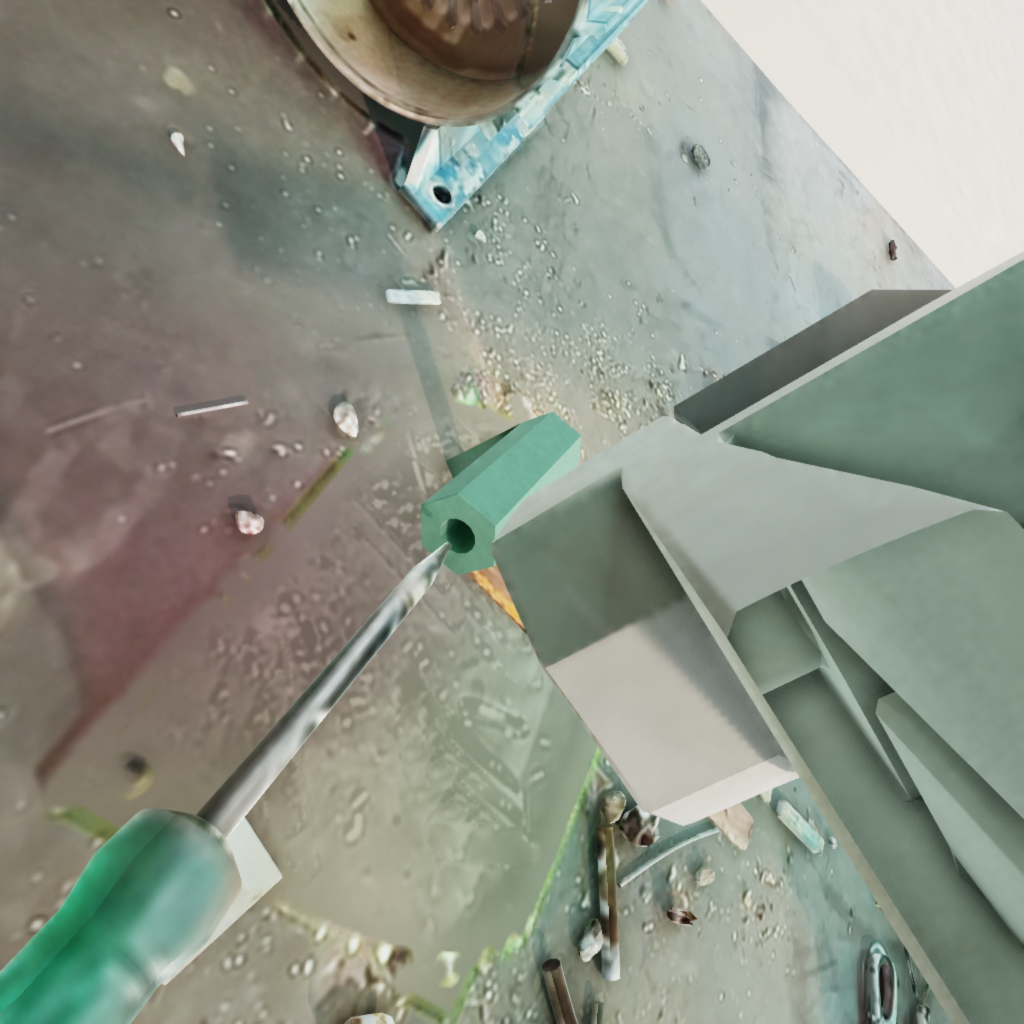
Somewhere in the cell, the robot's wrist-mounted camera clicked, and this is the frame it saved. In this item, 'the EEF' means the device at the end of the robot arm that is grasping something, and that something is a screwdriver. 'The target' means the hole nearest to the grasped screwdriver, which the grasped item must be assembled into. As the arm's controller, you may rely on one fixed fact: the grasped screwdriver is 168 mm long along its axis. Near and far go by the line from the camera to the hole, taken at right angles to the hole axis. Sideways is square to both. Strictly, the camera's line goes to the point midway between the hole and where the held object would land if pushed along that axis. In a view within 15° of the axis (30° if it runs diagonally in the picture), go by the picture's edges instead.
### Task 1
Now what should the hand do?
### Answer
Tilt the screwdriver's back end 3.6 deg up in the image and 2.8 deg away from the camera, pivoting on its leading end. Then guide it straight in.
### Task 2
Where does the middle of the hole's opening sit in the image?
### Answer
(457, 536)
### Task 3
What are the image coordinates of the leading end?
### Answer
(448, 544)
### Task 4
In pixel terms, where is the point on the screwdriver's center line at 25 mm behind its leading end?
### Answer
(398, 604)
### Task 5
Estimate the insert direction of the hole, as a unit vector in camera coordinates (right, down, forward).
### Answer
[0.40, -0.43, 0.81]
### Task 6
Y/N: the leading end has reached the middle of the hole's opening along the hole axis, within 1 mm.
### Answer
no
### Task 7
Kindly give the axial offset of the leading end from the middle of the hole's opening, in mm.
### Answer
4
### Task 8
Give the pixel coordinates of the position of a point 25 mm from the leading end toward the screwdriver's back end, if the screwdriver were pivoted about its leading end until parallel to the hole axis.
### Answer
(390, 602)
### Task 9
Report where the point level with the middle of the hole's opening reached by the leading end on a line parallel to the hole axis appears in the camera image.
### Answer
(456, 536)
